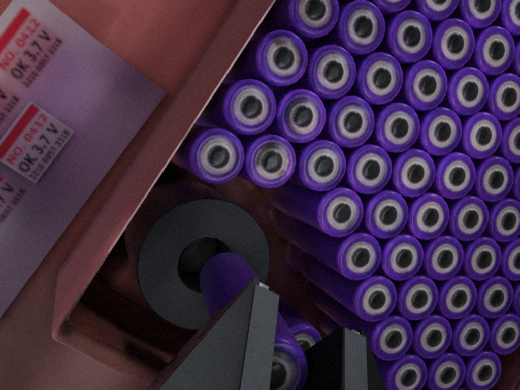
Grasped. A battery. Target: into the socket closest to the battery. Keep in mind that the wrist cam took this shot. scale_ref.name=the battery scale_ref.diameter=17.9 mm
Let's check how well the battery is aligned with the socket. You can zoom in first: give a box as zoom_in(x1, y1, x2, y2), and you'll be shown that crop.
zoom_in(160, 220, 280, 340)
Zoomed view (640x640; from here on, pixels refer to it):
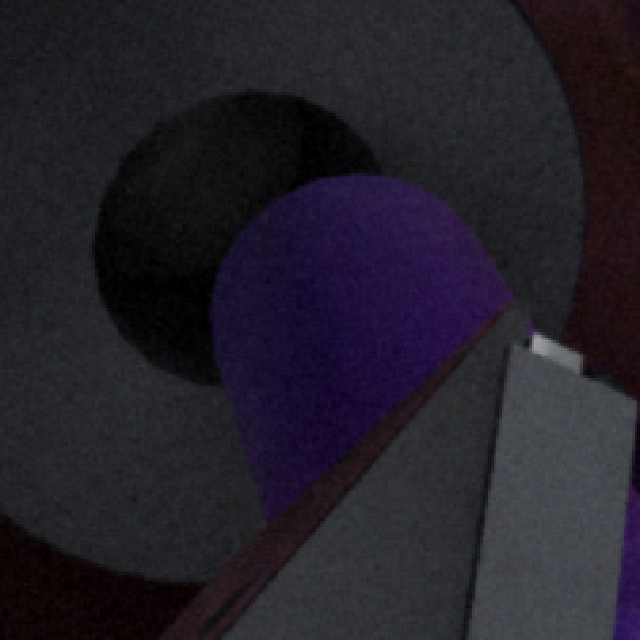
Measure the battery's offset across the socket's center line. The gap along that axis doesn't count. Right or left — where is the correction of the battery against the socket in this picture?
Left
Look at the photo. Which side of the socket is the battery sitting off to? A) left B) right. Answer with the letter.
B
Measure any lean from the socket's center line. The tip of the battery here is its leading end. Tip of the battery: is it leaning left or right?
Right.
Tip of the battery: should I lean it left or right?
Left.
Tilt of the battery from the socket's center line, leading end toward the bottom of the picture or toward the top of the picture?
Up
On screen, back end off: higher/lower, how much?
Lower, 2°
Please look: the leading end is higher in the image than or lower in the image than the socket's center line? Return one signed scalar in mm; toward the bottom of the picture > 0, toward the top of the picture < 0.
+0.9
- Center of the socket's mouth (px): (247, 240)
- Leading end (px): (350, 304)
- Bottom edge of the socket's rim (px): (249, 388)
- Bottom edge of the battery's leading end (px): (350, 438)
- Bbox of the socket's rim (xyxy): [92, 90, 396, 389]
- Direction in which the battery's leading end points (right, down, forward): [-0.22, -0.20, 0.96]
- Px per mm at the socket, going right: 14.7
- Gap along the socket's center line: 12.9 mm
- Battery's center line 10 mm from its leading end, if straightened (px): (392, 353)
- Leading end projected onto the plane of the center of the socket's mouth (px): (300, 248)
